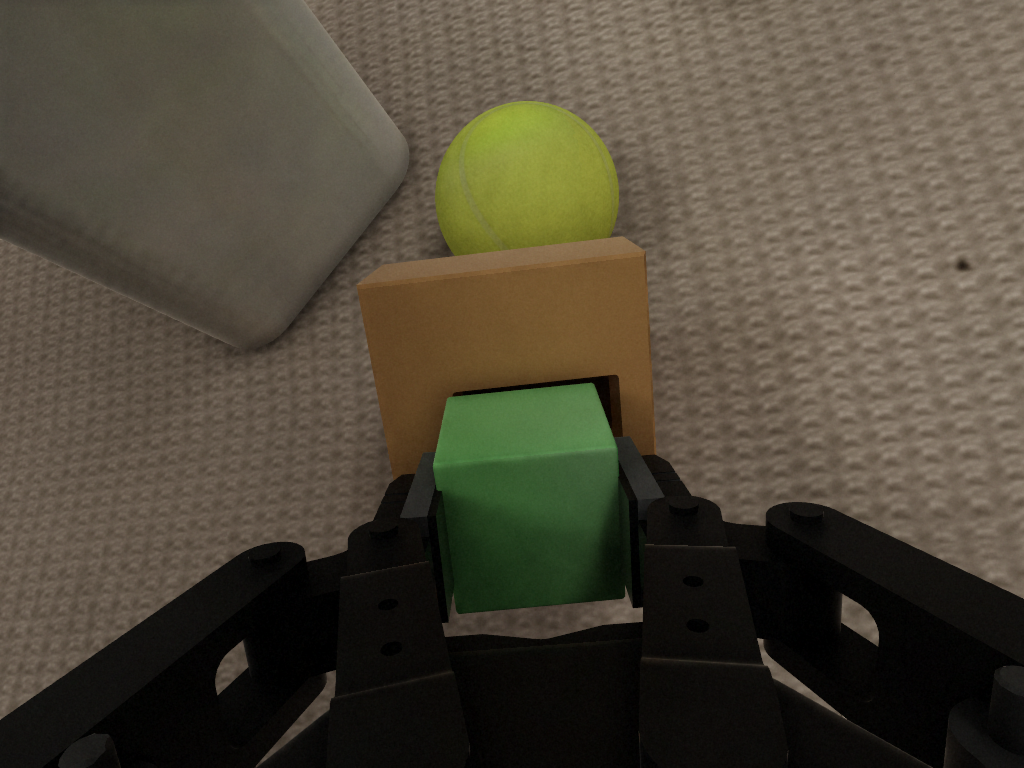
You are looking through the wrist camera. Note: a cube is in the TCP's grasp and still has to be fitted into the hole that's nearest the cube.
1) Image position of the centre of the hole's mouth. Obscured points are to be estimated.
[543, 459]
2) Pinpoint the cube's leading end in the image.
[527, 455]
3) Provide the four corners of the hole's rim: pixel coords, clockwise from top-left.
[451, 392], [618, 374], [628, 522], [474, 537]
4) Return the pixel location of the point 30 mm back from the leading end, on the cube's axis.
[532, 519]
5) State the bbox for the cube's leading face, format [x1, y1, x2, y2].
[446, 381, 602, 523]
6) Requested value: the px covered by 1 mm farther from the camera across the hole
3.6
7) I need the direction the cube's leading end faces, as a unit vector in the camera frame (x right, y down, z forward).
[-0.01, -0.35, 0.94]
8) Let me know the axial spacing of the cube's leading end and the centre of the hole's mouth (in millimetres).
1.4 mm
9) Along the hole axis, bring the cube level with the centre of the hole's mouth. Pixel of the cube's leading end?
[527, 452]
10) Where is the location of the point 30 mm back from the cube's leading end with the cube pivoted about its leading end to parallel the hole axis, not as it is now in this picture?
[530, 514]
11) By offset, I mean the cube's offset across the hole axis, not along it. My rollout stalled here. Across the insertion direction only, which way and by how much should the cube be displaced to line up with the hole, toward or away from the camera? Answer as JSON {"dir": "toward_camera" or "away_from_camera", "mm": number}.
{"dir": "away_from_camera", "mm": 2.2}
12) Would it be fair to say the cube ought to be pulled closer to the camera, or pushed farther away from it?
pushed
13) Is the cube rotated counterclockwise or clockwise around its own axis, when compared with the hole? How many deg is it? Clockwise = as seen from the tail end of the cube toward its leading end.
clockwise, 1 deg
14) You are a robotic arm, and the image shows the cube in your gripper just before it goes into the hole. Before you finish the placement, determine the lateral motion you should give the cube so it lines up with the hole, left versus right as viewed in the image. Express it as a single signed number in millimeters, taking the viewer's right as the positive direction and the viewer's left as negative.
+4.0 mm
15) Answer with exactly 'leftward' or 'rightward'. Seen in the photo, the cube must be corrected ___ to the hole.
rightward
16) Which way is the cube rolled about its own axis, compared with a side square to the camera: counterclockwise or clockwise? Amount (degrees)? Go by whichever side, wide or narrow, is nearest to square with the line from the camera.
counterclockwise, 1 deg
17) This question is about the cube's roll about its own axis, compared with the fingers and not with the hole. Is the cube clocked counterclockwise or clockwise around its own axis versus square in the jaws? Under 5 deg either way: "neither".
neither
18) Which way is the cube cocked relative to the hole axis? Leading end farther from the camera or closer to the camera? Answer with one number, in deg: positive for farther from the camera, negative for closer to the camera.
-2
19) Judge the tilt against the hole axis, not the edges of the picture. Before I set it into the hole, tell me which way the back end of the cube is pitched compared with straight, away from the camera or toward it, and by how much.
Away from the camera by 2°
